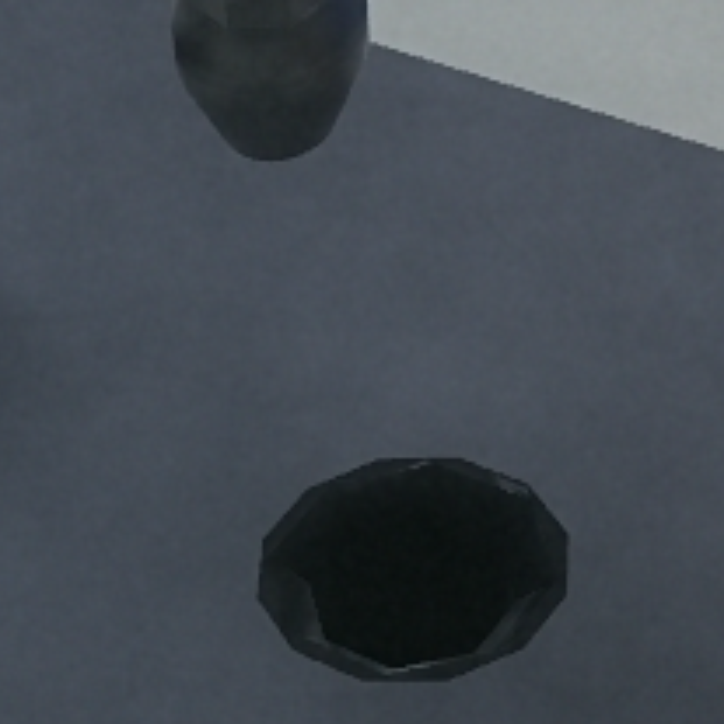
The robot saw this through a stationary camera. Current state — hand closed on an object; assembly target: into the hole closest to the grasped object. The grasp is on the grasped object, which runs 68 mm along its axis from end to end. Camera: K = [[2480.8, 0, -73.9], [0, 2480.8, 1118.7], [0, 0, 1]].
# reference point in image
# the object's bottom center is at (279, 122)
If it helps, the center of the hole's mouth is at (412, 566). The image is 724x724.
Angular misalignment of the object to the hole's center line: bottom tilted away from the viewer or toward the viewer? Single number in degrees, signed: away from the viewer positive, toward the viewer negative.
7

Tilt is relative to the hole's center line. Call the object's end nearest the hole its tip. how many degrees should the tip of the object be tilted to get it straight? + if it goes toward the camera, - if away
+7°
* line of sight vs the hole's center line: 44 degrees

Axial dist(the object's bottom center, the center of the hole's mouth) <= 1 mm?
no
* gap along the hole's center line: 23.1 mm
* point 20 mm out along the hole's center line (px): (409, 233)
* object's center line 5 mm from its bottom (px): (270, 28)
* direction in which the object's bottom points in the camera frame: [0.20, 0.41, 0.89]
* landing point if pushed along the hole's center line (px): (301, 513)
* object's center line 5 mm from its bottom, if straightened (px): (273, 18)

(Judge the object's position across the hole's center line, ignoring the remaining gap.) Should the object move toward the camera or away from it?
toward

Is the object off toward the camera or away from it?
away
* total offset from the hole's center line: 6.8 mm
